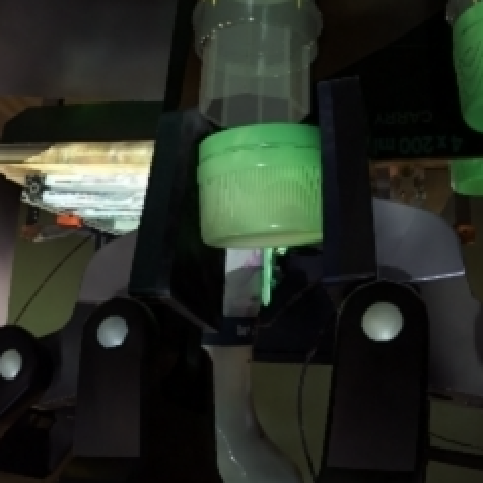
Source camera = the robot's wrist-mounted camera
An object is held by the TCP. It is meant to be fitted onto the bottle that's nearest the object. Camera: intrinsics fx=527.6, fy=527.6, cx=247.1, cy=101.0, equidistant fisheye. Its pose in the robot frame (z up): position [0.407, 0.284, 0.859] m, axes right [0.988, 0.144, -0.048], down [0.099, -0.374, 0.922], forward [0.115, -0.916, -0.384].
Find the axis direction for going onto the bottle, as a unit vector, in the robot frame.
[0.00, 0.00, -1.00]

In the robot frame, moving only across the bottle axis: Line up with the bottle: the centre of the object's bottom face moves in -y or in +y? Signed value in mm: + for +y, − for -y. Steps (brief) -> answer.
Move right ≈ -2.8 mm, along [0.99, 0.15, 0.00]
Move away from the camera ≈ -1.6 mm, along [0.15, -0.99, 0.00]
y: -2.8 × 0.15 + -1.6 × -0.99 = 1.2 mm
=> 1.2

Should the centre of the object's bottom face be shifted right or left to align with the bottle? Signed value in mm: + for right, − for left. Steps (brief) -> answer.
Leading end at (266, 145), bottle at (252, 113)
Gap along the axis ≈ 5.6 mm
Pushed straight on, it lands at (267, 116)
Its miss has a component of 15.1 px right
Scale that way ≈ 5.37 px/mm
Offset = 15.1 / 5.37 = 2.8 mm
=> -2.8

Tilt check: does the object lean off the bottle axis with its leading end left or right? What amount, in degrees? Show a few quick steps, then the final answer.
Leading end at (266, 145)
10 mm back along its center line: (270, 198)
If it were straight, that would be at (264, 198)
The difference has a component of 5.7 px right
At about 5.61 px/mm, that's 5.7 / 5.61 = 1.0 mm
Its back end leans asin(1.0 / 10) = 6° that way, so its leading end points left
=> left, 6 degrees

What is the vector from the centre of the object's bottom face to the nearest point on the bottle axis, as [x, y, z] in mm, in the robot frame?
[-3.0, 1.1, 0.0]

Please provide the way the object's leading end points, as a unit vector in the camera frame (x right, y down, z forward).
[-0.05, -0.93, 0.37]

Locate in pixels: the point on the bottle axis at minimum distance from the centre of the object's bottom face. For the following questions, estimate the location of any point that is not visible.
(251, 141)
